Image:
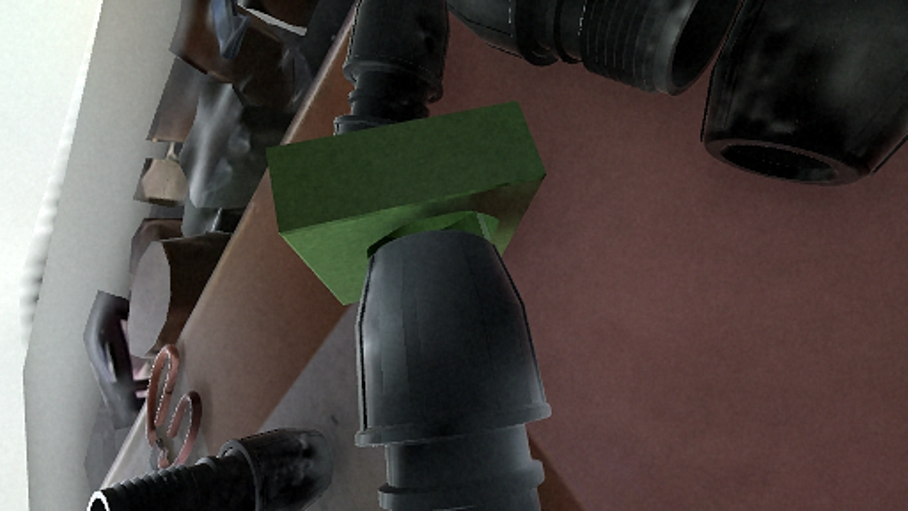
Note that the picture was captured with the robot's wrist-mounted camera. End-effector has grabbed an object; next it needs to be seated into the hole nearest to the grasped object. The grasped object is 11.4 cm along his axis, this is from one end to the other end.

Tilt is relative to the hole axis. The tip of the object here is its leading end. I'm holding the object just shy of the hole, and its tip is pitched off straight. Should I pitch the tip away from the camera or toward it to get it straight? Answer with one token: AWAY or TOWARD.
TOWARD

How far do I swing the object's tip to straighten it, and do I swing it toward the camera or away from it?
3.1°, toward the camera

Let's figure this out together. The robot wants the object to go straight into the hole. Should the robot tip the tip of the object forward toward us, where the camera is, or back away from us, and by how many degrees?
Forward toward us, 3.1 degrees.

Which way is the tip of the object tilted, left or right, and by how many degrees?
Right, 7.5 degrees

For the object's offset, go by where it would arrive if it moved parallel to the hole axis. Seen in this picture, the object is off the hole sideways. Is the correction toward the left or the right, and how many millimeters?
Toward the right, 1.3 mm

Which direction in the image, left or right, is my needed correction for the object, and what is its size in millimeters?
Right, 1.3 mm

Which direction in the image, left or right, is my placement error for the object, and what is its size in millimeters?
Left, 1.3 mm

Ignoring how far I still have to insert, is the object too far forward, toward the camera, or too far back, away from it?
It's too far forward.
